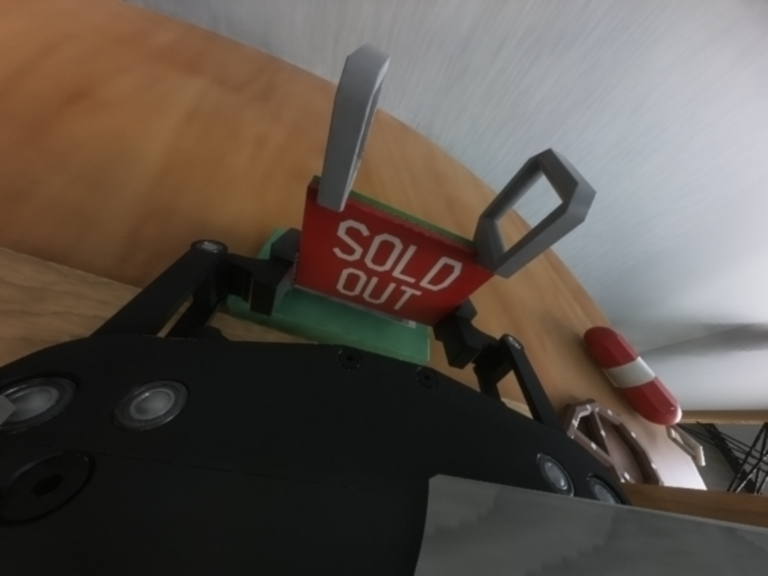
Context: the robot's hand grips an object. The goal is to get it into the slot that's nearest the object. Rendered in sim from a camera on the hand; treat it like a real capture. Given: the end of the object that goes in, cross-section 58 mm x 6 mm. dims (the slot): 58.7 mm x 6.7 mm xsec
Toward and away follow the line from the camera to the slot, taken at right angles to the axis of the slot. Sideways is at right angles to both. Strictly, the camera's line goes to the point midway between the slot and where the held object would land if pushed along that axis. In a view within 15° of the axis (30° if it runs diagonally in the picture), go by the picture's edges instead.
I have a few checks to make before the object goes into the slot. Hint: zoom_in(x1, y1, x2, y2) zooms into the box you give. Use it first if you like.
zoom_in(240, 80, 560, 400)
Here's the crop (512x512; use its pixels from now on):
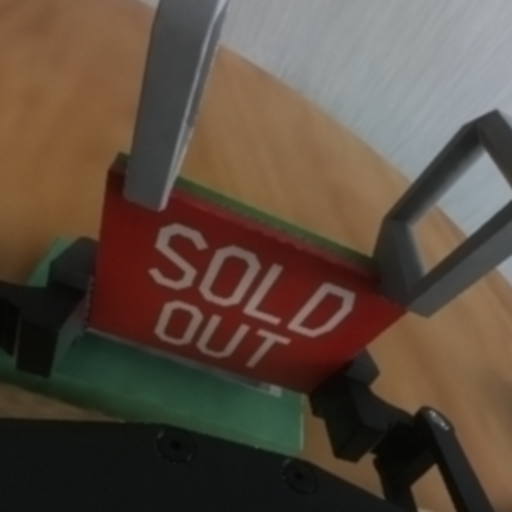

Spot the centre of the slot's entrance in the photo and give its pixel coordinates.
(176, 350)

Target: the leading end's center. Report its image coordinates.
(206, 354)

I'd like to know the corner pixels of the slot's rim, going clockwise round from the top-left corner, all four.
(73, 302), (271, 373), (270, 392), (62, 322)

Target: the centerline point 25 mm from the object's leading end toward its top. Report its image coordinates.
(244, 293)

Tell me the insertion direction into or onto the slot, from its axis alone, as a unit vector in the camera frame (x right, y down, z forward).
[-0.39, 0.53, 0.75]

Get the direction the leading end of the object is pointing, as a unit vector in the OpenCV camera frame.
[-0.36, 0.55, 0.75]

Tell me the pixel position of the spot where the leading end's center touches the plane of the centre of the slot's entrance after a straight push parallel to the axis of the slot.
(195, 369)

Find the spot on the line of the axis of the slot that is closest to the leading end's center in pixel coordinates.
(185, 334)

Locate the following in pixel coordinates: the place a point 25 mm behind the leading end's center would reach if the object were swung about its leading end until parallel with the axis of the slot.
(248, 295)

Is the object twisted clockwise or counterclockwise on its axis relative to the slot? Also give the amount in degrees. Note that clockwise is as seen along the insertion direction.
1 degree counterclockwise

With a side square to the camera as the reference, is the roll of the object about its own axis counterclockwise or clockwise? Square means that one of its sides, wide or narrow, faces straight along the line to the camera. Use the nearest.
counterclockwise

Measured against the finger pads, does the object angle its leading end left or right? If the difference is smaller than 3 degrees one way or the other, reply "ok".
ok

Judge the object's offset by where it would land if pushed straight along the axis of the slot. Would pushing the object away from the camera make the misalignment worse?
No

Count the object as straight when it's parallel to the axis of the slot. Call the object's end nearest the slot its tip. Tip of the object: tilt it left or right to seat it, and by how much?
Left by 2°
